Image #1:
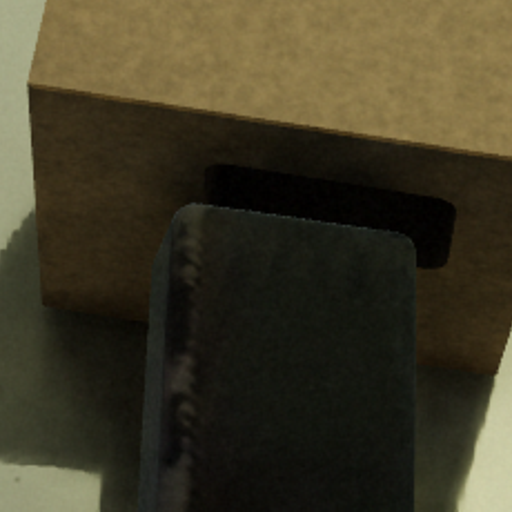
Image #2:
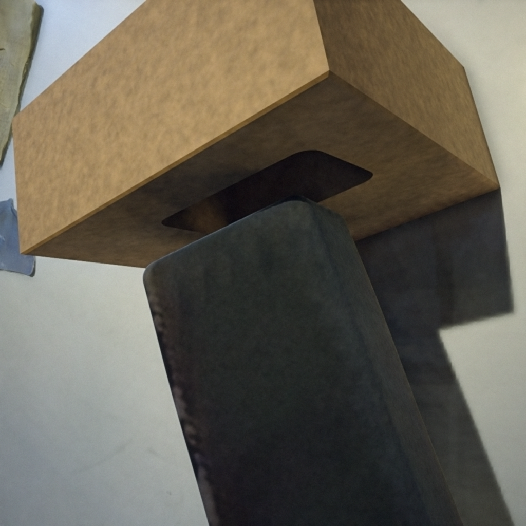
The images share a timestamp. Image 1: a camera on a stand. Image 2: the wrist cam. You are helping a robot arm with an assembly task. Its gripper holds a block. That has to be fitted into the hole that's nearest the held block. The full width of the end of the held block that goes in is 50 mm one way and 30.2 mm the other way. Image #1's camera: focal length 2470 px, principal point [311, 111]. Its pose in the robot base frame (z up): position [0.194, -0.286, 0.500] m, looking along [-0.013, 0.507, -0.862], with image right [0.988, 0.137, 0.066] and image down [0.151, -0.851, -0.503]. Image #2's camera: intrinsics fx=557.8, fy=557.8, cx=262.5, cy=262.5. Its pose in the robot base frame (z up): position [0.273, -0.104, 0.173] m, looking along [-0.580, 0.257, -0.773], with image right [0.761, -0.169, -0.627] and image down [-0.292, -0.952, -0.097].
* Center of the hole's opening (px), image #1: [328, 217]
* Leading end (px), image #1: [283, 238]
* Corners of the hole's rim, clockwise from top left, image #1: [205, 160], [462, 200], [444, 271], [201, 234]
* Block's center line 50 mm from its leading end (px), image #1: [275, 481]
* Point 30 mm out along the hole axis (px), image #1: [307, 352]
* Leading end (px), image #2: [239, 236]
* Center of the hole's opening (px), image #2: [264, 200]
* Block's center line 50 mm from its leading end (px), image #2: [300, 427]
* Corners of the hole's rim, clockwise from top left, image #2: [154, 223], [310, 143], [379, 176], [233, 239]
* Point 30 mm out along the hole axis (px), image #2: [285, 313]
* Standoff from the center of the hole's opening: 8 mm
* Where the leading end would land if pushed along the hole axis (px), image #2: [234, 209]
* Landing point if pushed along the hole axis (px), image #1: [288, 205]
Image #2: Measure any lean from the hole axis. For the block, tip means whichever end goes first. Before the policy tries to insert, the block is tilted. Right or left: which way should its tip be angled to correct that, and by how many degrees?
Right, 7.8 degrees
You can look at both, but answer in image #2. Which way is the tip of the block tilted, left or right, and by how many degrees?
Left, 7.8 degrees
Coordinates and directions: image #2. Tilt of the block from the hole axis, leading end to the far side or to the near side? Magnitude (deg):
Far side, 0.8 degrees
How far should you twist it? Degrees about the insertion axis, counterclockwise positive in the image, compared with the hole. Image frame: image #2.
+10.9
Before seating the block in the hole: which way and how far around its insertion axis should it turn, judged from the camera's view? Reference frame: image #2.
counterclockwise 10.9°
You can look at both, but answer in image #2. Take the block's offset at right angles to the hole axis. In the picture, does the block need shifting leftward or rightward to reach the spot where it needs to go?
It needs shifting rightward.
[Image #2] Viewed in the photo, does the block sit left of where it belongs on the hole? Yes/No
Yes
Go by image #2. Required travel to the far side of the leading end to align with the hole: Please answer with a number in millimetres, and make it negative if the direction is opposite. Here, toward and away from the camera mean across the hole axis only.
-3
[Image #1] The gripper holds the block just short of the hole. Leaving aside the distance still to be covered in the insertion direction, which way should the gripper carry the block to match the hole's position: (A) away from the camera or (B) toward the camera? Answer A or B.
A
